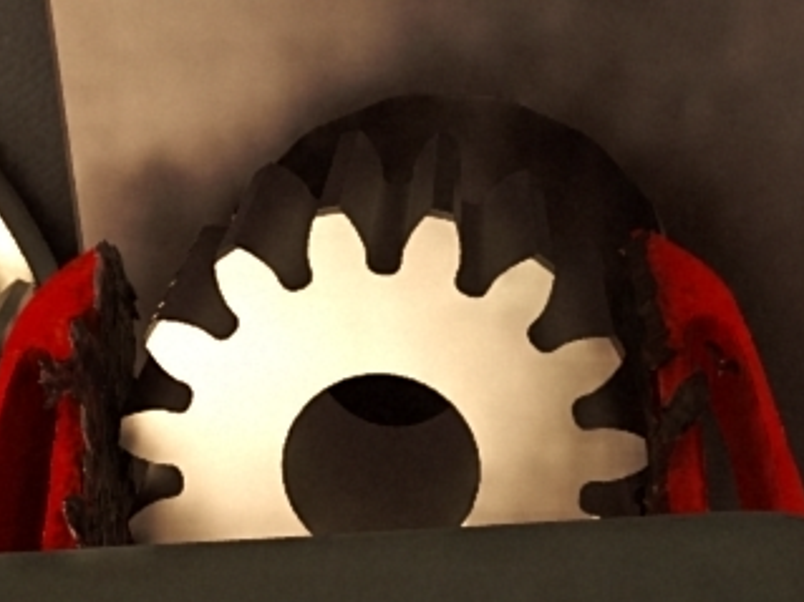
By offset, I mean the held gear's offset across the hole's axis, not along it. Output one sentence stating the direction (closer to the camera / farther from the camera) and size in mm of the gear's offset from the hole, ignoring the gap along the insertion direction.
The gear is 0.7 mm closer to the camera.
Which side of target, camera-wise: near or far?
Near.
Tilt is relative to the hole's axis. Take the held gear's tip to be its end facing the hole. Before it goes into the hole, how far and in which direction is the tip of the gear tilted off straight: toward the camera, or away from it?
4° away from the camera
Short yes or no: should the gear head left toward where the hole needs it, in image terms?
No
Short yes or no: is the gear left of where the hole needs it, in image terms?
Yes
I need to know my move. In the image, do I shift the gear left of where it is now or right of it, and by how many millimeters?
Right of it, 4.8 mm
